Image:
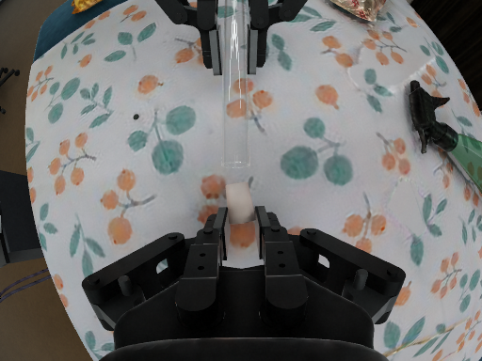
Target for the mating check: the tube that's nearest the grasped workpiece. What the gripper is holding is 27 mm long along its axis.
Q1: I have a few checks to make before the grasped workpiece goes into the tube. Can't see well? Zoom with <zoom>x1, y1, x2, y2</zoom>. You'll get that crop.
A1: <zoom>180, 140, 280, 240</zoom>
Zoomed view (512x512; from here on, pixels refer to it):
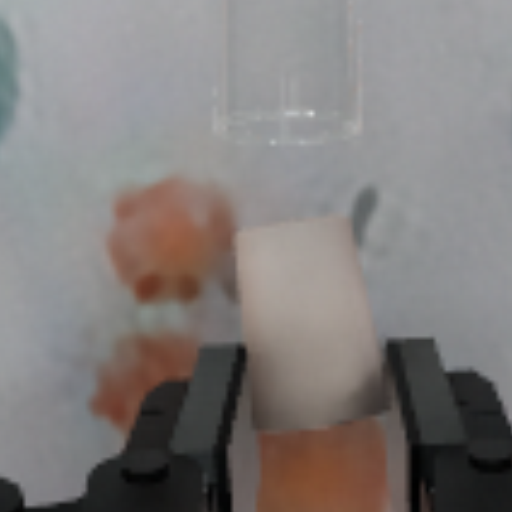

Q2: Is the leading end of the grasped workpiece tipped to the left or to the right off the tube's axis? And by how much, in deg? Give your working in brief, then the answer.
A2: Leading end at (291, 223)
20 mm back along its center line: (314, 369)
If it were straight, that would be at (294, 371)
The difference has a component of 21.0 px to the right
At about 7.39 px/mm, that's 21.0 / 7.39 = 2.8 mm
Its back end leans asin(2.8 / 20) = 8° that way, so its leading end points to the left
Answer: left, 8 deg

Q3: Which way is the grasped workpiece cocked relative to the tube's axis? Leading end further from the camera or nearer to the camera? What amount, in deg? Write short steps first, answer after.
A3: If it were straight, the grasped workpiece would be seen about 83° from end-on
It's seen about 87° from end-on
Its back end leans 87 - 83 = 4° further from the camera, so its leading end points nearer to the camera
Answer: nearer, 4 deg

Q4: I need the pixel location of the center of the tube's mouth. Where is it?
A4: (288, 132)

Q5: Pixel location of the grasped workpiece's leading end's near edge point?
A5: (292, 220)

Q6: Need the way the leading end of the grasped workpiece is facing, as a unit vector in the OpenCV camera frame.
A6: [-0.16, -0.98, 0.07]

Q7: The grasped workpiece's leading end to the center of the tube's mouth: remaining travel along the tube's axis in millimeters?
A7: 11.7 mm

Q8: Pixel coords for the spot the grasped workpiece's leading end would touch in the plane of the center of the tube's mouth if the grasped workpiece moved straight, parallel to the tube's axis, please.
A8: (290, 139)

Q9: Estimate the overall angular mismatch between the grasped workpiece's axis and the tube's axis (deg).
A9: 9 deg
